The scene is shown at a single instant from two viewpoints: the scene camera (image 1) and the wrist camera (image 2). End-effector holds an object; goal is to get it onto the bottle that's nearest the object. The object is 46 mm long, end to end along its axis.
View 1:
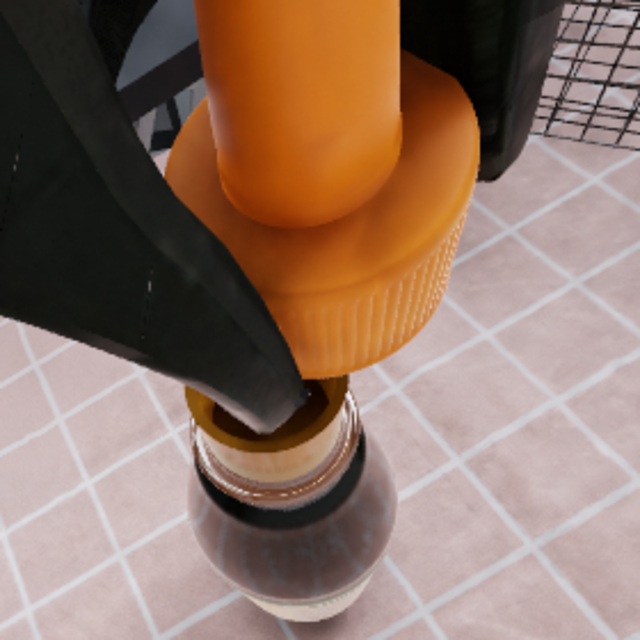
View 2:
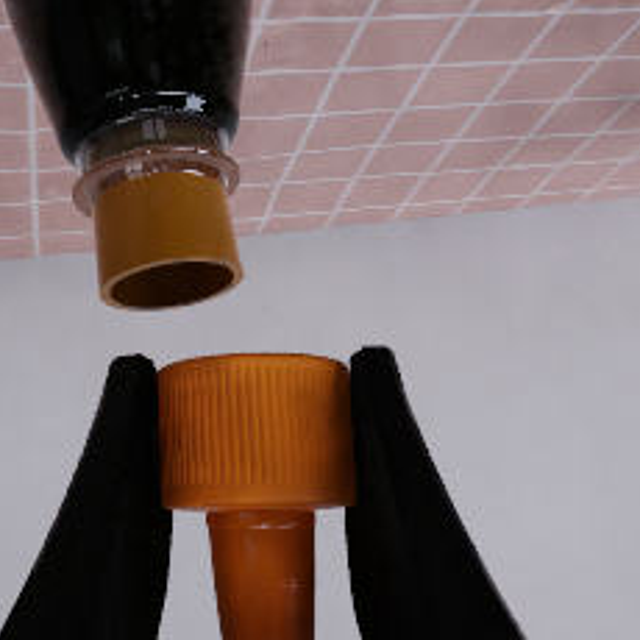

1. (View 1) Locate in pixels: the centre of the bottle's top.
(263, 376)

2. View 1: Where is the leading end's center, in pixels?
(316, 266)

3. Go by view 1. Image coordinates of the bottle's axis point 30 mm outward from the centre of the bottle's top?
(235, 240)

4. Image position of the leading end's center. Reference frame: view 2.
(252, 371)

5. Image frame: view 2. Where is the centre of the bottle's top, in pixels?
(172, 285)

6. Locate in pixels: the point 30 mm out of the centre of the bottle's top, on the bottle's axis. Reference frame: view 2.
(199, 475)

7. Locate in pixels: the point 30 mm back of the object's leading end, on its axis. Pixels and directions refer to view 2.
(262, 588)

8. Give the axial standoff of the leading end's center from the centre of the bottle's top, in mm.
16 mm

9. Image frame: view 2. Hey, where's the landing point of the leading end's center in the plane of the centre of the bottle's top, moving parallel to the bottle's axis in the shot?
(234, 276)

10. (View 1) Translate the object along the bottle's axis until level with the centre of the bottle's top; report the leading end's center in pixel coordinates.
(317, 333)

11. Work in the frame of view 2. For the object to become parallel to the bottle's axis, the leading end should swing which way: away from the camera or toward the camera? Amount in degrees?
away, 3.3 deg

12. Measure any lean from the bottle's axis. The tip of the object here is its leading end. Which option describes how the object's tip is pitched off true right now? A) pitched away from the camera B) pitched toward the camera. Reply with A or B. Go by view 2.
B

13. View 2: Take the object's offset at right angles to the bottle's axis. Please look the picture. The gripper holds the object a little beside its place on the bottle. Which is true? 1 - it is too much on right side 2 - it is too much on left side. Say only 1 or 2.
1

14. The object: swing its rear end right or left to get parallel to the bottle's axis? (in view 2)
right

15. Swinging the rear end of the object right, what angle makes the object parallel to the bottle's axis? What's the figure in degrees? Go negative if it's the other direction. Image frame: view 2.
+8.0
